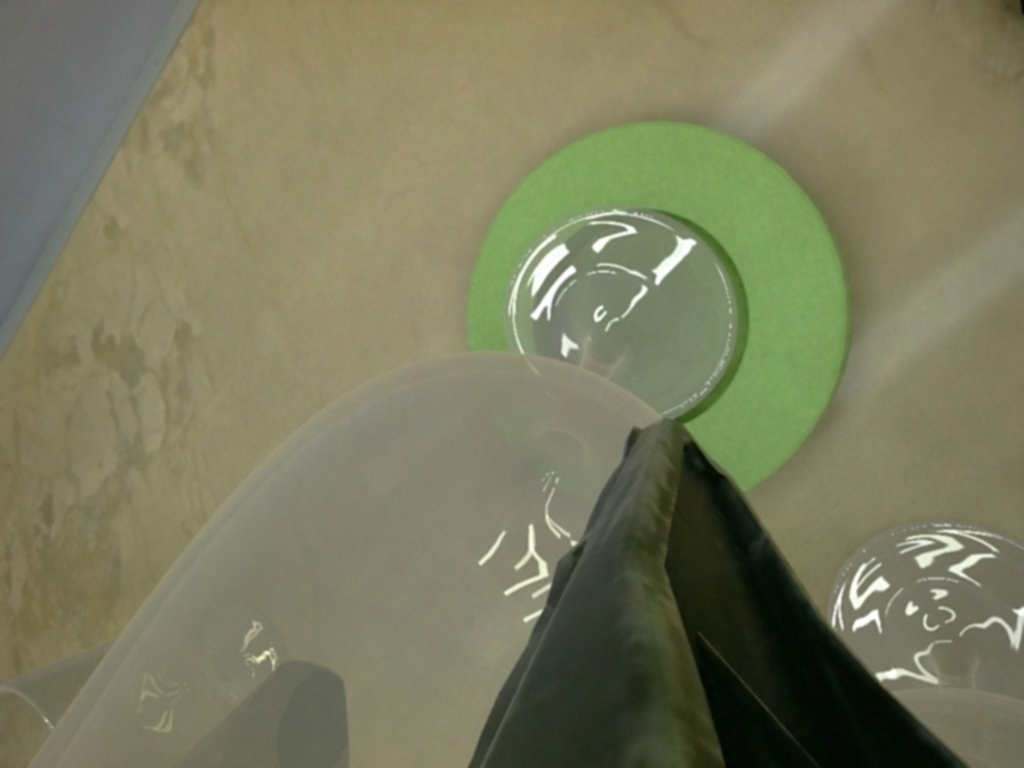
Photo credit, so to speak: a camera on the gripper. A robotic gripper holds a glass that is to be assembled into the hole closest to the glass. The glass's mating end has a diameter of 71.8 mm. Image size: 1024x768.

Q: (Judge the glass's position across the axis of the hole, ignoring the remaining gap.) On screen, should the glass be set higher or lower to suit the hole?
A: lower
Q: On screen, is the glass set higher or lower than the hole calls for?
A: higher
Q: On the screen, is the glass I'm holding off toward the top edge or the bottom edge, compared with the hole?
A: top
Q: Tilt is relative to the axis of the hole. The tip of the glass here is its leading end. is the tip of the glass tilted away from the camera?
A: yes
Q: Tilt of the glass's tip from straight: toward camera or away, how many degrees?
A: Away, 11.1°
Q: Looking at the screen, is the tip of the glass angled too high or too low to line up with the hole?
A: Too high
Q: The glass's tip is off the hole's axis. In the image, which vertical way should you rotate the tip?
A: Down
